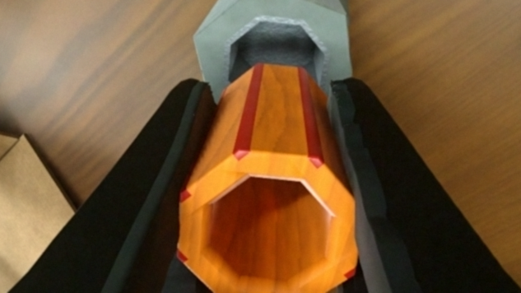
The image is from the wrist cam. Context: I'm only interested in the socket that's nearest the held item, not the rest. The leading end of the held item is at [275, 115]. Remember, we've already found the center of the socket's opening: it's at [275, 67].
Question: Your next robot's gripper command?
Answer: Tilt the held item's tail end 6° away from the viewer, pivoting on its leading end. Shift the held item 1.9 mm toward the viewer. Then guide it straight in.
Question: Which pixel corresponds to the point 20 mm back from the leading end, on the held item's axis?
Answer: [272, 170]
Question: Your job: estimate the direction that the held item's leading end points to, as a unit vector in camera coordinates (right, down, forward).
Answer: [0.02, -0.26, 0.97]
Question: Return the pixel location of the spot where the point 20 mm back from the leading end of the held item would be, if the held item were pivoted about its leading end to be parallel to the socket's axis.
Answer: [272, 183]
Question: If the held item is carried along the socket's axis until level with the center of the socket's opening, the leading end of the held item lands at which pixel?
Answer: [277, 74]
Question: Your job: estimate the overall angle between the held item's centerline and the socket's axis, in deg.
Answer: 6
